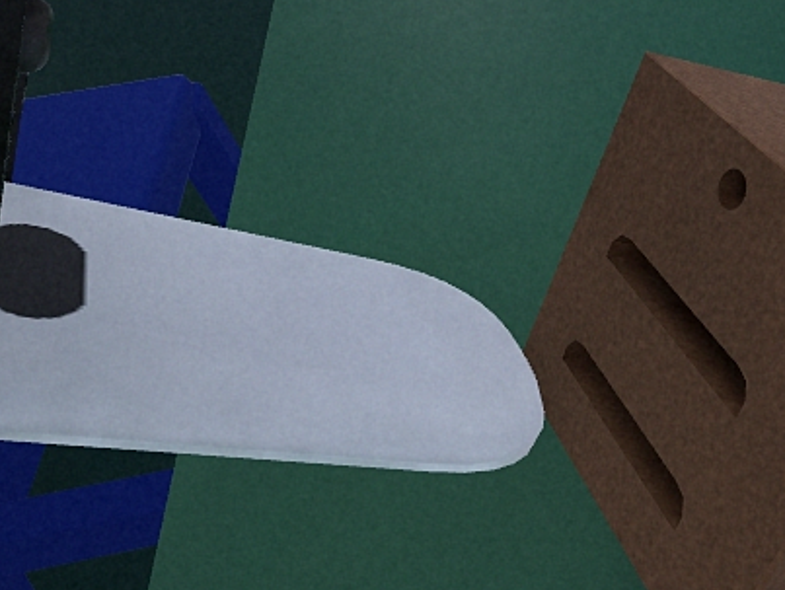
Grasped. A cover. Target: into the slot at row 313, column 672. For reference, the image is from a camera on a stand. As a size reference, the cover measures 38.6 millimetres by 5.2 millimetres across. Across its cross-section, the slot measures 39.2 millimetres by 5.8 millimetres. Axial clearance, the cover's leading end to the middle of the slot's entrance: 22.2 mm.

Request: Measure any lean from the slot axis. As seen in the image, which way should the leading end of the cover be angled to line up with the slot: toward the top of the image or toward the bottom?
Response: top
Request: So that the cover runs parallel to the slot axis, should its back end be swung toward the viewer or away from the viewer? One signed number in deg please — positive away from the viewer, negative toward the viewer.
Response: 2
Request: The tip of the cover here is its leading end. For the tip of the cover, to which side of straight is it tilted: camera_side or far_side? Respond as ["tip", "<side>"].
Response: ["tip", "far_side"]
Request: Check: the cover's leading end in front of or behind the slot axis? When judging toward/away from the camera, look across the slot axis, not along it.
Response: behind
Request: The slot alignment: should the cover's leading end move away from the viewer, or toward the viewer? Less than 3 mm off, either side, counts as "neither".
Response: toward
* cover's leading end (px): [525, 369]
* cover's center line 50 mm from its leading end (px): [124, 307]
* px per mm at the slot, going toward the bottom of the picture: 6.8
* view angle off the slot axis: 51°
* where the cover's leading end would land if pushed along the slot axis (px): [654, 368]
